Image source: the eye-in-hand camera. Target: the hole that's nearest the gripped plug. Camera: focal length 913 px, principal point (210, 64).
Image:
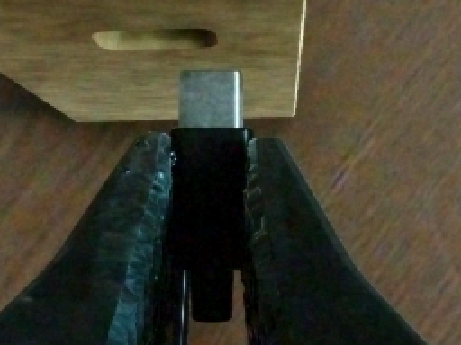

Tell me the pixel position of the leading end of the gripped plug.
(210, 70)

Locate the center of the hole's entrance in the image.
(156, 39)

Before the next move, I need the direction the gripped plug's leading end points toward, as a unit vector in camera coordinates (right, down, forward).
[-0.01, -0.99, 0.13]

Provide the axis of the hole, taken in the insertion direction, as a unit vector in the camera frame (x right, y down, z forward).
[-0.01, -0.98, 0.20]

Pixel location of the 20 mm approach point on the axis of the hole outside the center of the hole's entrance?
(156, 193)

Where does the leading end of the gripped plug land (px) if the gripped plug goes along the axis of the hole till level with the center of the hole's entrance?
(210, 38)

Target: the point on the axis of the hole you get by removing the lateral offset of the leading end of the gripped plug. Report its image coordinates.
(156, 72)

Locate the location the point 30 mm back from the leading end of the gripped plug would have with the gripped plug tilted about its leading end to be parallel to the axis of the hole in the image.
(214, 309)

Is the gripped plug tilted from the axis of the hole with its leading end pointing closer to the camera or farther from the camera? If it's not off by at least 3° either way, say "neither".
Closer

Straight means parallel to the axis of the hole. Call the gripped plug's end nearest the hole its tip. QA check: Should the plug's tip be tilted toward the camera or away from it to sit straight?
The tip should be tilted 4° away from the camera.

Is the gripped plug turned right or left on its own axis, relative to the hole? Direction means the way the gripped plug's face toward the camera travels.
Right

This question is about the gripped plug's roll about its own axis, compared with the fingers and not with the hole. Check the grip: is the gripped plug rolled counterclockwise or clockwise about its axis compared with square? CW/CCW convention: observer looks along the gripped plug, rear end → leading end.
Clockwise

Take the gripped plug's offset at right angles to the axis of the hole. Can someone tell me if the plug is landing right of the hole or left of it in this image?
It's landing right of it.

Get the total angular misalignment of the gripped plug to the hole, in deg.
4°
